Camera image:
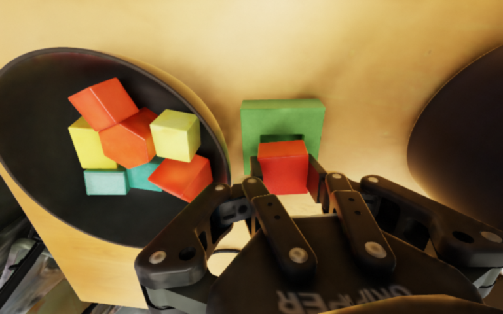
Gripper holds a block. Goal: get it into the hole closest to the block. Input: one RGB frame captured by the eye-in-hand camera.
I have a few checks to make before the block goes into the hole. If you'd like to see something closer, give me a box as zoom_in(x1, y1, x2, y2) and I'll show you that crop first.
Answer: zoom_in(230, 100, 330, 200)
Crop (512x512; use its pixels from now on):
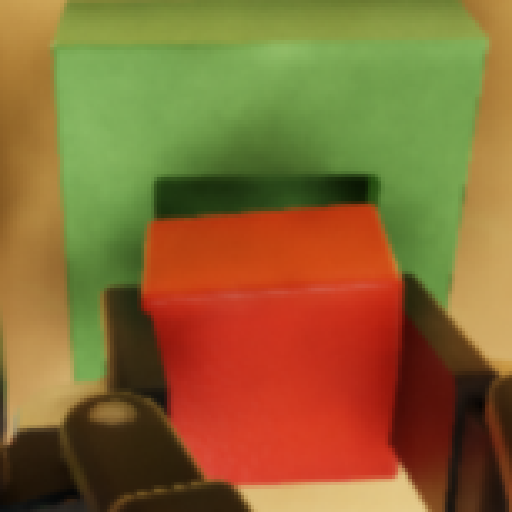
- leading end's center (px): (265, 305)
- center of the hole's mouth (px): (262, 271)
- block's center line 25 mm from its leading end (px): (275, 392)
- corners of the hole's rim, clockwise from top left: (153, 176), (381, 174), (362, 359), (156, 357)
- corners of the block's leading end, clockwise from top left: (146, 218), (376, 200), (375, 387), (166, 399)
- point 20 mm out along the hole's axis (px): (270, 336)
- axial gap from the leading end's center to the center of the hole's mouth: 8.6 mm
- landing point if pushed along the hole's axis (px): (261, 279)
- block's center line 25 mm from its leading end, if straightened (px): (276, 396)
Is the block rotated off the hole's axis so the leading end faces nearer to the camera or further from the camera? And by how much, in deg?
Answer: further, 2 degrees
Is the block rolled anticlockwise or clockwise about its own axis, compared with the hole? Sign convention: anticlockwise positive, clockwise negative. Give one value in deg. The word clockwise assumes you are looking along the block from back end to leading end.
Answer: 5
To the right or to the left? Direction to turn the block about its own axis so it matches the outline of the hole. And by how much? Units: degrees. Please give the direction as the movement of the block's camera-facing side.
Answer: right, 5 degrees
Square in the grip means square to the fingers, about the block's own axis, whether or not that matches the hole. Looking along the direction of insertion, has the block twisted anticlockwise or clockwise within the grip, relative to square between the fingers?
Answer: anticlockwise
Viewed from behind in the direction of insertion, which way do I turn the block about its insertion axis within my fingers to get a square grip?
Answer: Clockwise
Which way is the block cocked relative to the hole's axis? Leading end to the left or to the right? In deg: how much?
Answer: 0 degrees
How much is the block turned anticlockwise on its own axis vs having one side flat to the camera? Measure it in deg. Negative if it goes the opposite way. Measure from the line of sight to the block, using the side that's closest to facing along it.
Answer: -3
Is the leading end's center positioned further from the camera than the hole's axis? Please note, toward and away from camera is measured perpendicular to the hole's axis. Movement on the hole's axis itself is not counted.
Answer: yes
